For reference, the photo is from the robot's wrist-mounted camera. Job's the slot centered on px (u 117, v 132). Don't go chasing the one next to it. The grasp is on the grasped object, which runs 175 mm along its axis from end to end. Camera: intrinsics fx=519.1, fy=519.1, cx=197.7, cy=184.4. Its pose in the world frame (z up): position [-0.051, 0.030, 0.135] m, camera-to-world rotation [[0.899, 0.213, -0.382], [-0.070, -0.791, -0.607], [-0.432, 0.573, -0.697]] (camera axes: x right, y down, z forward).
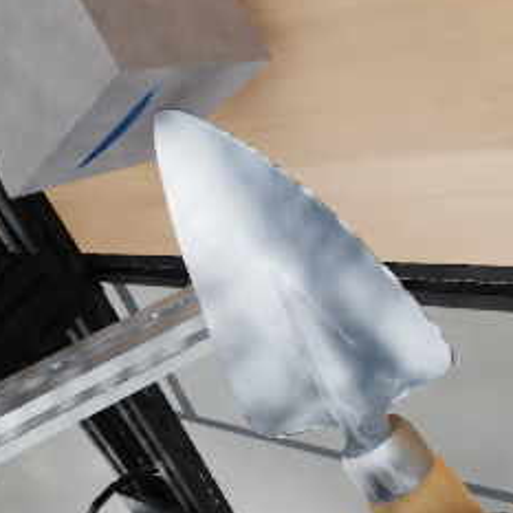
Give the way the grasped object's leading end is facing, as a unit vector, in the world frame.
[-0.76, 0.53, -0.37]
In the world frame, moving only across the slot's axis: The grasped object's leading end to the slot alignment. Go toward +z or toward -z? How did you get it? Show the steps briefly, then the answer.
Move to the right ≈ -10.1 mm, along [0.66, 0.30, -0.69]
Move further from the camera ≈ 0.7 mm, along [-0.31, -0.73, -0.61]
z: -10.1 × -0.69 + 0.7 × -0.61 = 6.5 mm
So: +z
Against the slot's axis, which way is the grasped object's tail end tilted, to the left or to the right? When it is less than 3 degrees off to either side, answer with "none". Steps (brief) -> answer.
Leading end at (157, 110)
50 mm back along its center line: (292, 300)
If it were straight, that would be at (272, 311)
The difference has a component of 21.6 px to the right
At about 4.88 px/mm, that's 21.6 / 4.88 = 4.4 mm
Its tail end leans asin(4.4 / 50) = 5° that way, so its leading end points to the left
So: Right
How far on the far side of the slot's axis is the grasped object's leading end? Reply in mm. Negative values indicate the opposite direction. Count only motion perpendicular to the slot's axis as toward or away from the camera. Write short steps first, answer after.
Leading end at (157, 110), slot at (117, 132)
Gap along the axis ≈ 0.2 mm
Pushed straight in, it lands at (156, 109)
Its miss has a component of 1.0 px nearer to the camera
Scale that way ≈ 1.44 px/mm
Offset = 1.0 / 1.44 = 0.7 mm
So: -0.7
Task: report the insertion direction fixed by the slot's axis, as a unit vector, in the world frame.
[-0.68, 0.62, -0.39]
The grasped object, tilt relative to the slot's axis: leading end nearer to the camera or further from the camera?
Further
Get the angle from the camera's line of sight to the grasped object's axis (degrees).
68 degrees
